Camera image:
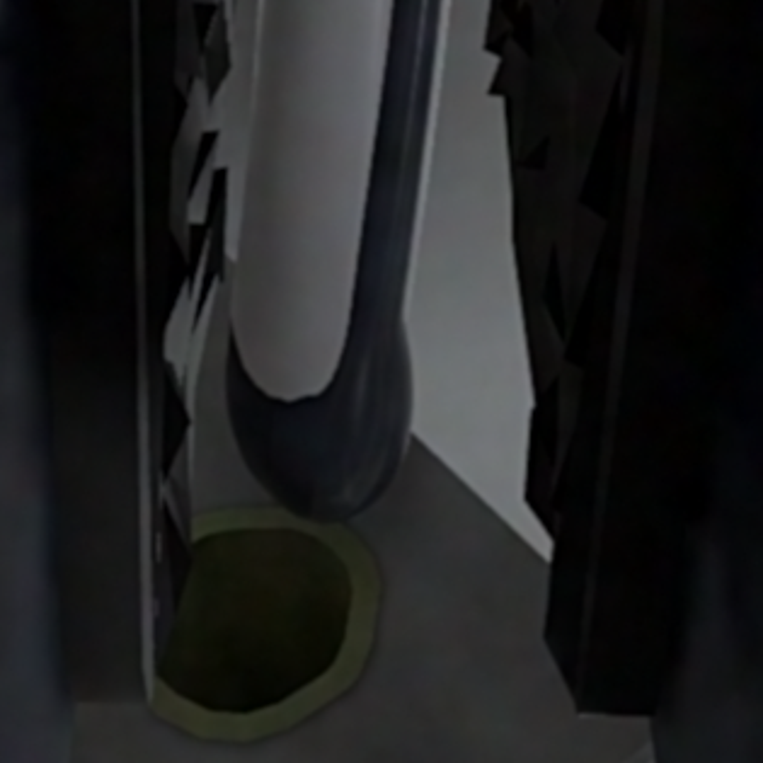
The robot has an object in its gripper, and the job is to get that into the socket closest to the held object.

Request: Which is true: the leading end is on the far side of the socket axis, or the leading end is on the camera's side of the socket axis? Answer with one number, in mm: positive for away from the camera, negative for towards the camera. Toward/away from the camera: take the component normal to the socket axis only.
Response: 1.5

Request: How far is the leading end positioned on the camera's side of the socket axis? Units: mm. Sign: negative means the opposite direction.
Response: -1.5

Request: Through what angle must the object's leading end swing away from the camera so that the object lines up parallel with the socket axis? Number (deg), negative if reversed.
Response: -7
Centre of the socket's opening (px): (244, 613)
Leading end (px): (314, 466)
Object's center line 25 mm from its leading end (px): (335, 103)
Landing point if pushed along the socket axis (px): (335, 565)
